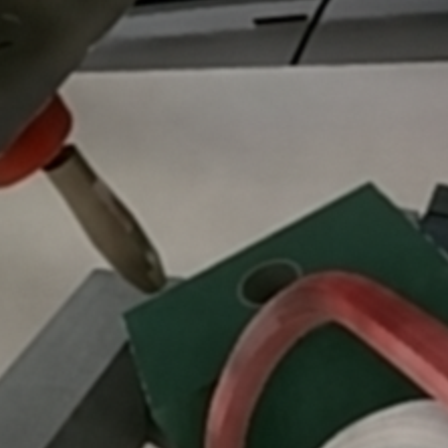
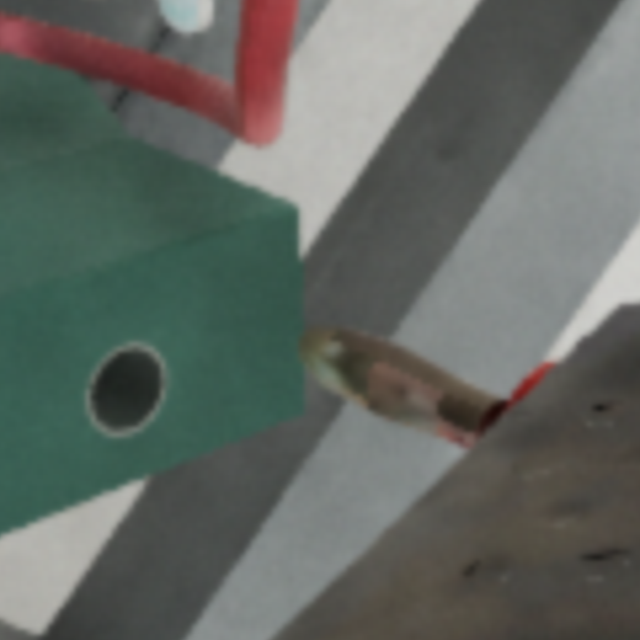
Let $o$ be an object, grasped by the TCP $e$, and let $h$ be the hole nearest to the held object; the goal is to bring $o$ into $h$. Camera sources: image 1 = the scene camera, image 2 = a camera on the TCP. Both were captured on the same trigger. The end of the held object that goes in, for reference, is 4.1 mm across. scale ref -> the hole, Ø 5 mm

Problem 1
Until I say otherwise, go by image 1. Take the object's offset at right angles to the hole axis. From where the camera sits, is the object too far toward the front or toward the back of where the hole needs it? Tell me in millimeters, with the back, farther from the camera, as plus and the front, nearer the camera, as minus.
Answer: -2.2 mm

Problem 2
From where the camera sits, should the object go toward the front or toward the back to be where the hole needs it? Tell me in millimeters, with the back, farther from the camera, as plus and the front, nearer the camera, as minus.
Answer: +2.2 mm

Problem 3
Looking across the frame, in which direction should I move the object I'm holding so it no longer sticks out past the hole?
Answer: To the right.

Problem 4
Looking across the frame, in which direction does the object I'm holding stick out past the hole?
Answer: To the left.

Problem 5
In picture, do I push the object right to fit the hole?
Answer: Yes
